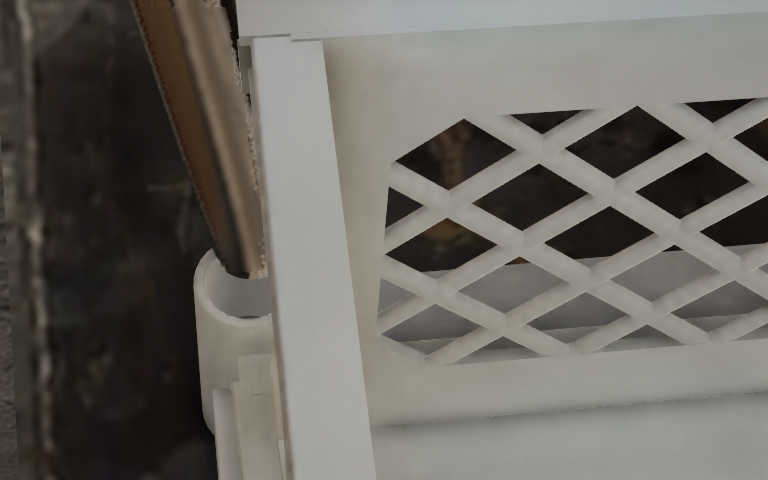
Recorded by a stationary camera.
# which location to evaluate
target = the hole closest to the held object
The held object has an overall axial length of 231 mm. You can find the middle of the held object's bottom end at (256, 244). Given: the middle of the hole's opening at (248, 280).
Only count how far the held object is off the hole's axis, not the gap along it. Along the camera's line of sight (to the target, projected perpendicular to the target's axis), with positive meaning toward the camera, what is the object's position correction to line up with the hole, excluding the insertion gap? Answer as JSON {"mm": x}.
{"mm": 2}
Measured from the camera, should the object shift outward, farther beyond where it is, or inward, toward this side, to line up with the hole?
Inward
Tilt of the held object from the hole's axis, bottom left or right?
right
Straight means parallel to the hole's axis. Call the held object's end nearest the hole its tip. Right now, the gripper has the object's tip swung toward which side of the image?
Right
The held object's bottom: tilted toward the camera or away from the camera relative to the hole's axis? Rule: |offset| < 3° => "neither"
toward
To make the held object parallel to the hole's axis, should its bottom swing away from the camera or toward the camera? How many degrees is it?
away, 6°
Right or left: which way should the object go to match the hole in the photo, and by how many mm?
Left, 2 mm
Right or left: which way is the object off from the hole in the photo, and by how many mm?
Right, 2 mm
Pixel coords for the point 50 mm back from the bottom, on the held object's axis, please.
(199, 55)
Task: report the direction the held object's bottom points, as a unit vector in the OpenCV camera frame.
[0.12, 0.60, 0.79]
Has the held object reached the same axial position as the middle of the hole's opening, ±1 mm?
no
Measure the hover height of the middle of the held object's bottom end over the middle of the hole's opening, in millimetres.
9 mm
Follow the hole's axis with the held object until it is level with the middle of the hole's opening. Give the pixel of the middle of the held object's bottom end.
(256, 270)
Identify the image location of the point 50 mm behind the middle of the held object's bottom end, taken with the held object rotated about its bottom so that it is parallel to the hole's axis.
(254, 77)
